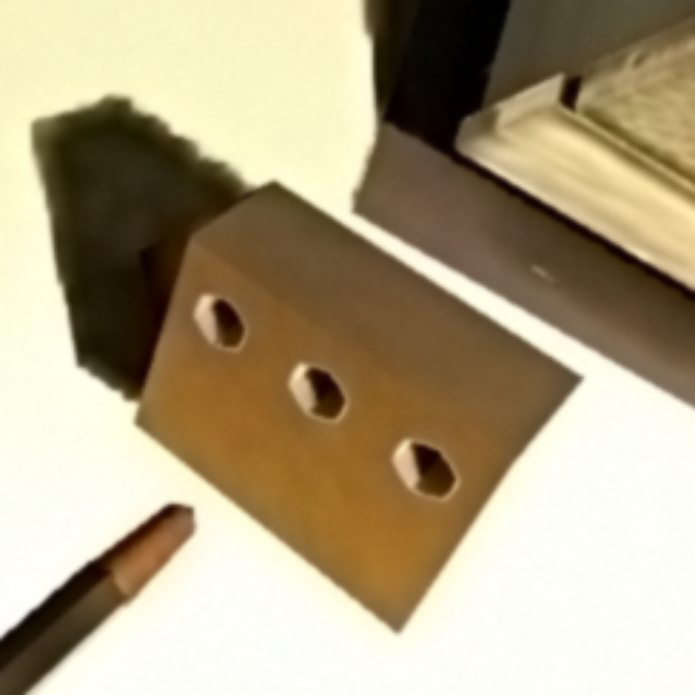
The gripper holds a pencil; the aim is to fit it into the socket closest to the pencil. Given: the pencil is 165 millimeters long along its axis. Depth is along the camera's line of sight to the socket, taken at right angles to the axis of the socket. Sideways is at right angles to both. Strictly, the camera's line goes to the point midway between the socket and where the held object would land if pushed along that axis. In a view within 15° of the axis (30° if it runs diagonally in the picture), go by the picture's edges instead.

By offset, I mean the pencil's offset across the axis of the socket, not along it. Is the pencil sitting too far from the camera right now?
No
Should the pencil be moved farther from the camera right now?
Yes
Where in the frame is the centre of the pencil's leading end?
(194, 506)
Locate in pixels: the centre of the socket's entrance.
(317, 392)
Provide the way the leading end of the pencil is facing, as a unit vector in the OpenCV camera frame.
[0.68, -0.42, 0.60]
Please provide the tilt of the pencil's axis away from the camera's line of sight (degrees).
55 degrees
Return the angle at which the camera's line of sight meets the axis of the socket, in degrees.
46 degrees
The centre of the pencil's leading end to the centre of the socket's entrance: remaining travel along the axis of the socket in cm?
3.46 cm
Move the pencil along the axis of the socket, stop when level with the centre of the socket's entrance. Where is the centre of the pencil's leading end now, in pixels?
(332, 380)
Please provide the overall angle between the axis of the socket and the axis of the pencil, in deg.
1 degree
